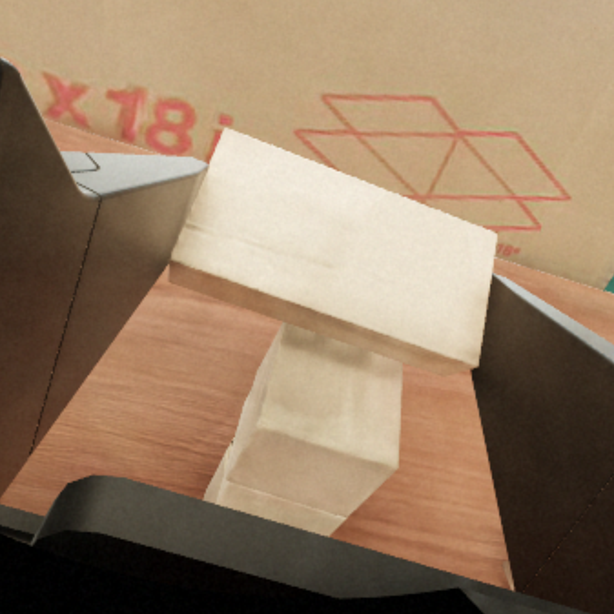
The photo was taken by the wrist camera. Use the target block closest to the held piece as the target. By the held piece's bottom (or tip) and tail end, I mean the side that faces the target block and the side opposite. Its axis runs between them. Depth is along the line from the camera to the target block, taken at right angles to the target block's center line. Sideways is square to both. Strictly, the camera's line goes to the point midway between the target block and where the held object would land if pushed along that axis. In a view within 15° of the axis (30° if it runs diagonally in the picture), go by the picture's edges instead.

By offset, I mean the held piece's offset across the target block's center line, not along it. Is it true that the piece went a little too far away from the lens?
Yes

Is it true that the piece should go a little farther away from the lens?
No

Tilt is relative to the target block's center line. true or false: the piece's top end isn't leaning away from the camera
true

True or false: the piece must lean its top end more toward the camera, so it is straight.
False

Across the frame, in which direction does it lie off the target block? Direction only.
left

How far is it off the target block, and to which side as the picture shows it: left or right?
14.6 mm to the left

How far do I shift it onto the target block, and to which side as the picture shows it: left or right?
14.6 mm to the right
